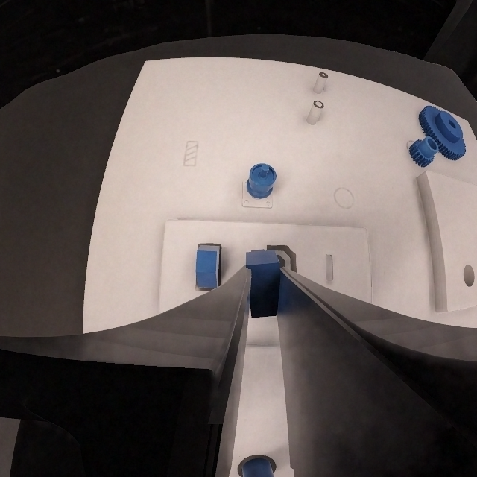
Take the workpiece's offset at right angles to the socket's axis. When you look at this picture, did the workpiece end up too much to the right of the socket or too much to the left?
left
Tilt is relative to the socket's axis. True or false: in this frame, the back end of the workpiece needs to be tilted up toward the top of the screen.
True
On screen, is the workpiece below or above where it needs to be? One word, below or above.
below
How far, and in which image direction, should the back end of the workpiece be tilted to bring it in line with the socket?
5° to the right
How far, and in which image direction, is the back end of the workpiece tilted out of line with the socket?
5° to the left
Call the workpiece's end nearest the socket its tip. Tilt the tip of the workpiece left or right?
Left
